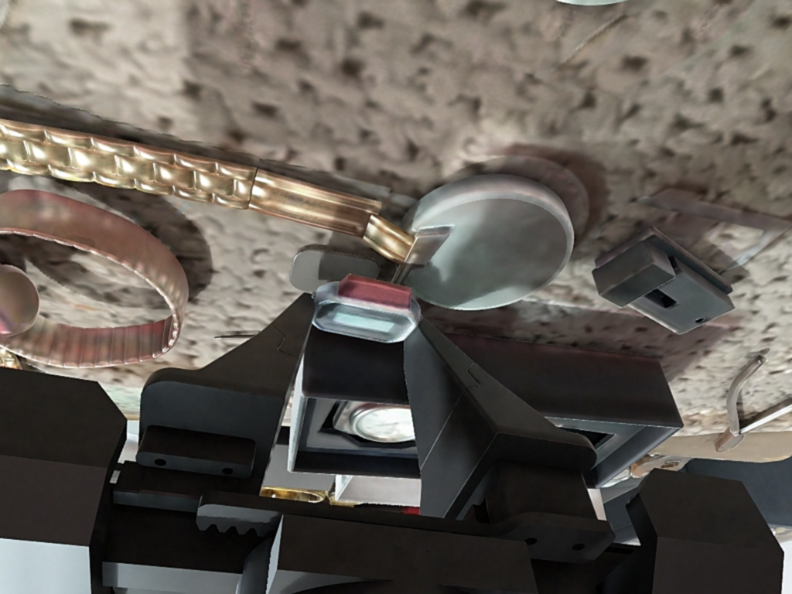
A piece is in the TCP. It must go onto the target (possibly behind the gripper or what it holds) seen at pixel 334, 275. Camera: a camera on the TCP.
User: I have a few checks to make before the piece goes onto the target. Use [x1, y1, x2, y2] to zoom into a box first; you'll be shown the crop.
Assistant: [240, 220, 490, 470]
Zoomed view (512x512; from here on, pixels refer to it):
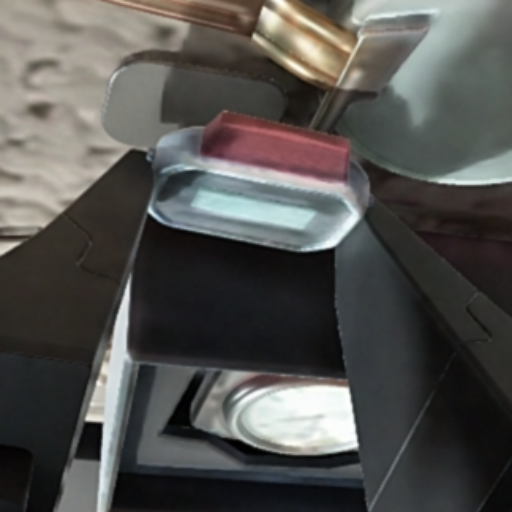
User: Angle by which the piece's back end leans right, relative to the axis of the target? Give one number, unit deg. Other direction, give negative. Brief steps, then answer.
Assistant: Leading end at (257, 171)
10 mm back along its center line: (250, 226)
If it were straight, that would be at (258, 221)
The difference has a component of 7.8 px left
At about 6.2 px/mm, that's 7.8 / 6.2 = 1.3 mm
Its back end leans asin(1.3 / 10) = 7° that way, so its leading end points right
=> -7
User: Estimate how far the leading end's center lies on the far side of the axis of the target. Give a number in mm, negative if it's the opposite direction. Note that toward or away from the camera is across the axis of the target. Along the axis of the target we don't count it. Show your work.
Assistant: Leading end at (257, 171), target at (194, 114)
Gap along the axis ≈ 10.2 mm
Pushed straight on, it lands at (256, 123)
Its miss has a component of 9.0 px farther from the camera
Scale that way ≈ 3.75 px/mm
Offset = 9.0 / 3.75 = 2.4 mm
=> 2.4
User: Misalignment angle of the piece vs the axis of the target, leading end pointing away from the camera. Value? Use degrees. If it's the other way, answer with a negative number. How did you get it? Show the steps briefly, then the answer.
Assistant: Leading end at (257, 171)
10 mm back along its center line: (250, 226)
If it were straight, that would be at (258, 221)
The difference has a component of 7.3 px farther from the camera
At about 3.51 px/mm, that's 7.3 / 3.51 = 2.1 mm
Its back end leans asin(2.1 / 10) = 12° that way, so its leading end points closer to the camera
=> -12
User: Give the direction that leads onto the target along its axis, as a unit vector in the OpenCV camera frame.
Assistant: [-0.05, -0.79, 0.61]
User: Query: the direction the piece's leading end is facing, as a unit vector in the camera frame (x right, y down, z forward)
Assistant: [0.09, -0.89, 0.44]
